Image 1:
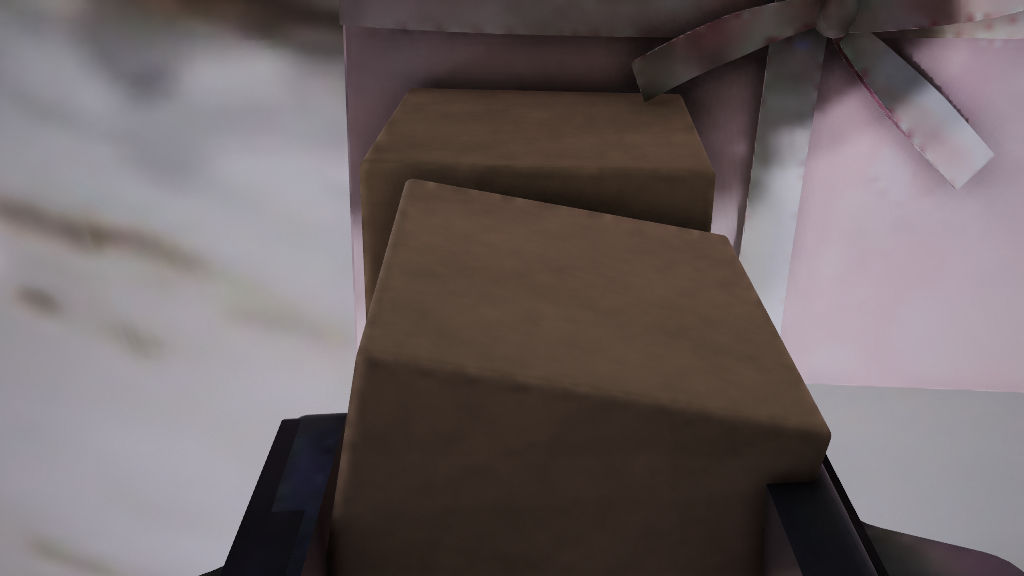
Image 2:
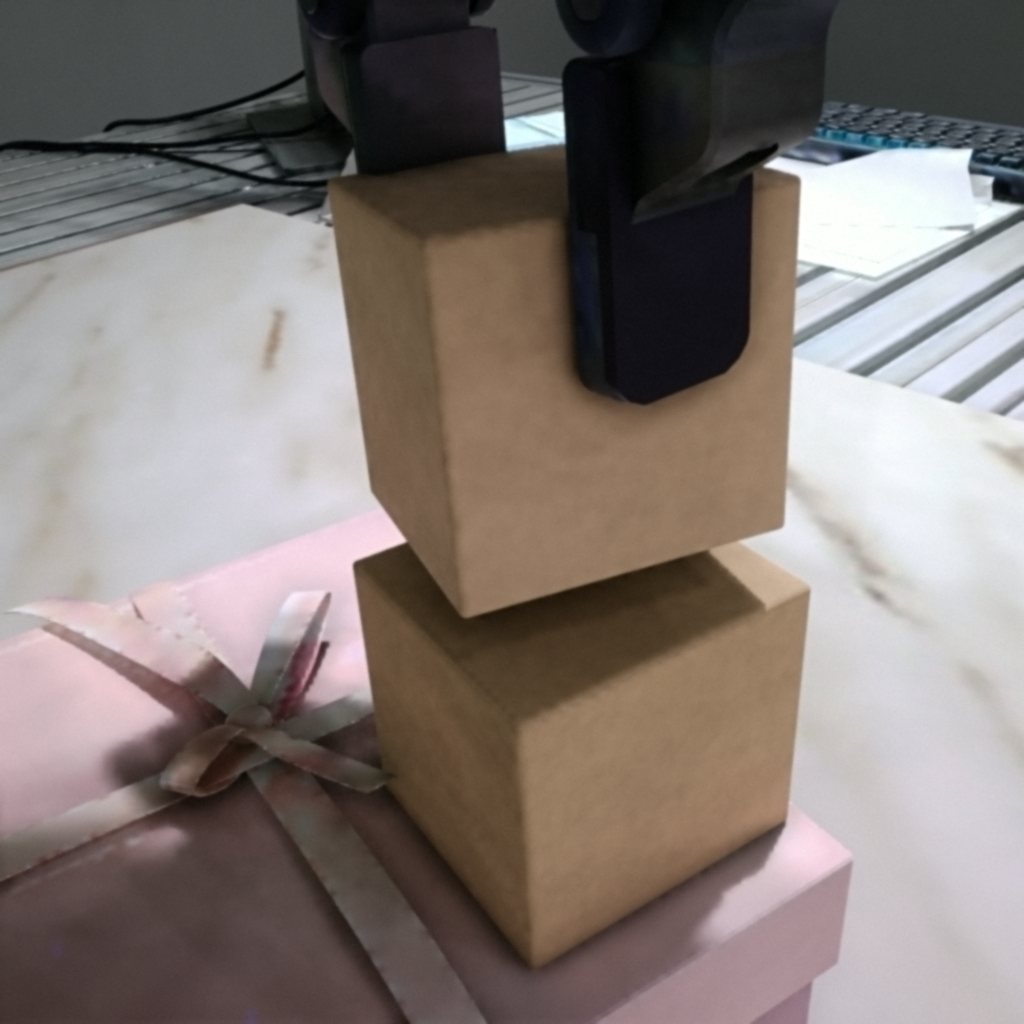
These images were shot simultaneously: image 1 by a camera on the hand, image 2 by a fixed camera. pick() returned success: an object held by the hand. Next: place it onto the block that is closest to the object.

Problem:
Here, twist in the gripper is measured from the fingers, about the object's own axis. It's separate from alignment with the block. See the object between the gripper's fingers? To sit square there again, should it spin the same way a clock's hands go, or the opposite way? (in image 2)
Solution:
It should spin the opposite way to a clock's hands, by 15°.

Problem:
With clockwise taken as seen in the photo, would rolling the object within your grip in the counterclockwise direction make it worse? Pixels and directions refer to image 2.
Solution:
No

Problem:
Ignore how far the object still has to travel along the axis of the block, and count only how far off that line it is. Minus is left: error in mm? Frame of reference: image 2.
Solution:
-0.8 mm

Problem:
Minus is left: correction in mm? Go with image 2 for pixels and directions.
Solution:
0.8 mm

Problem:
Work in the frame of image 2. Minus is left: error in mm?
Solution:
-0.8 mm

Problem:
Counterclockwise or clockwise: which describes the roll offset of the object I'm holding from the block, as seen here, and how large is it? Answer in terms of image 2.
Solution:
Clockwise, 10°.

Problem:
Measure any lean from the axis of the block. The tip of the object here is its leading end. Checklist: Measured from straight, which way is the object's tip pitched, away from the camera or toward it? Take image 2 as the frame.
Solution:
The tip is pitched 3° toward the camera.

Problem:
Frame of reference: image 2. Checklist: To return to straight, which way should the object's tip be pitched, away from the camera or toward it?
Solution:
The tip should be pitched 3° away from the camera.

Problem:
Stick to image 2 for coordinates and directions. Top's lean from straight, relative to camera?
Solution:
3° away from the camera.
